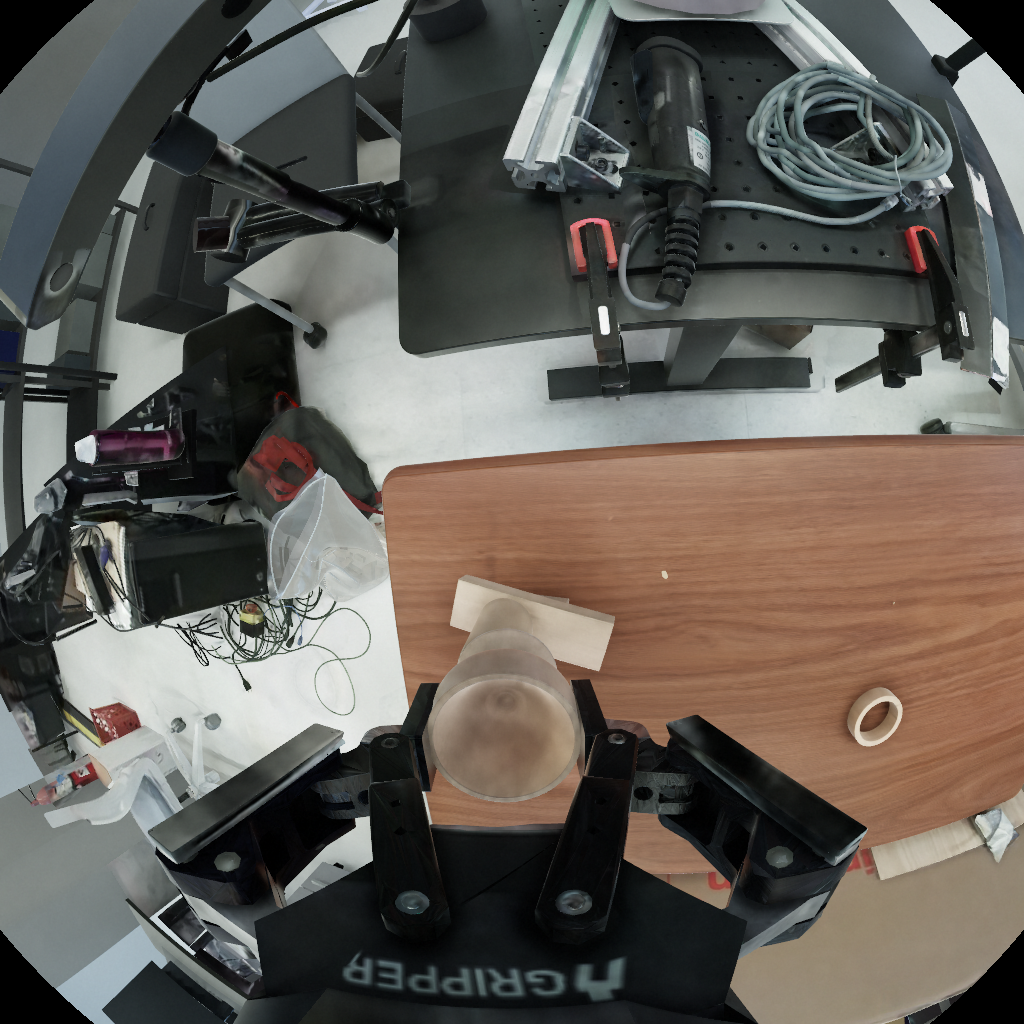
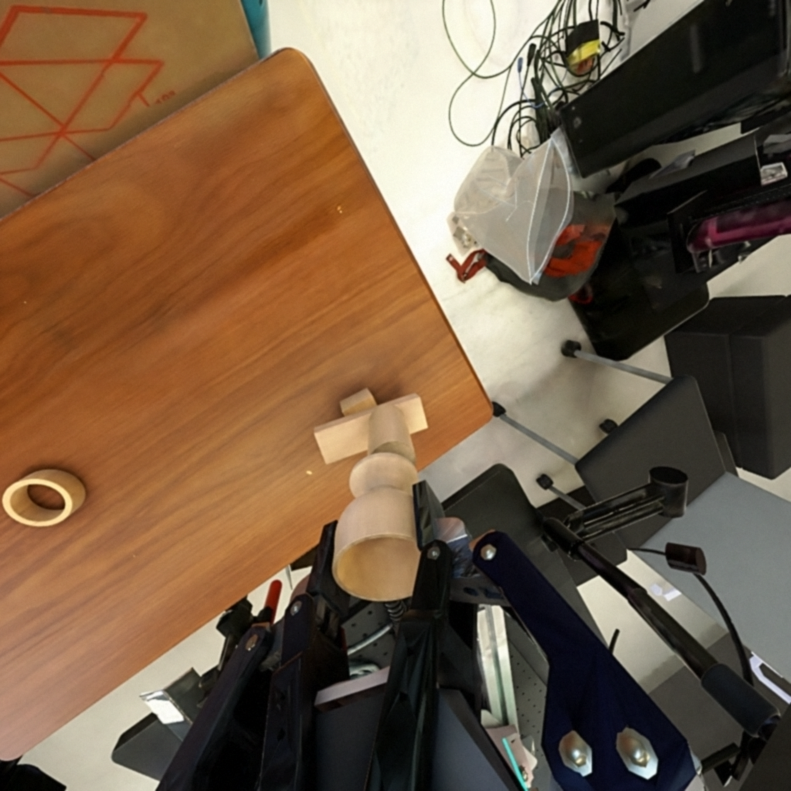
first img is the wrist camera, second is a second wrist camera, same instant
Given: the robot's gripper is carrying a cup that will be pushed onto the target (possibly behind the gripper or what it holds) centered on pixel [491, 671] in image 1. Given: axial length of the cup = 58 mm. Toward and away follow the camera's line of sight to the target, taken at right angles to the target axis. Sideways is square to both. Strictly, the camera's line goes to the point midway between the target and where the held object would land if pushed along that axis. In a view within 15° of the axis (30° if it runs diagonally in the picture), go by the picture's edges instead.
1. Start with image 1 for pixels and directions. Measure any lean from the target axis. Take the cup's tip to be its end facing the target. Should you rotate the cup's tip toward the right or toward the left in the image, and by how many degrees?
Toward the right, 15°
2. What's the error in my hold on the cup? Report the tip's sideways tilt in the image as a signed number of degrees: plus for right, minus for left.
-15°
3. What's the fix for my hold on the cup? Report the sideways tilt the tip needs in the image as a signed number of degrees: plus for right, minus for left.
15°
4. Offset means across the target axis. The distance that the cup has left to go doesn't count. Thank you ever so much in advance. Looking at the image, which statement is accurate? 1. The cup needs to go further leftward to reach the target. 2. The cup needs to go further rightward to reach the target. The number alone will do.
1
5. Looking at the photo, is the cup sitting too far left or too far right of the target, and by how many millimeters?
Too far right, 9 mm
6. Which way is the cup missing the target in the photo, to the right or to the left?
It's missing it to the right.
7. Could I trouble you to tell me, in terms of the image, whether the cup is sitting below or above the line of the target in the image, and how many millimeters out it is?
Above, 2 mm
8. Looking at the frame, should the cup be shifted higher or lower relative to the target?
Lower
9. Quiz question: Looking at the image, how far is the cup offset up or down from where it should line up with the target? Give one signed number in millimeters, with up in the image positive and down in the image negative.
+2 mm
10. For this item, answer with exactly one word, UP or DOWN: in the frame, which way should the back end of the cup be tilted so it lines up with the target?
DOWN
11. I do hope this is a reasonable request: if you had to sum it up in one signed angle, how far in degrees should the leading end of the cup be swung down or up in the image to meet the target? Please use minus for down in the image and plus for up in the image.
+4°
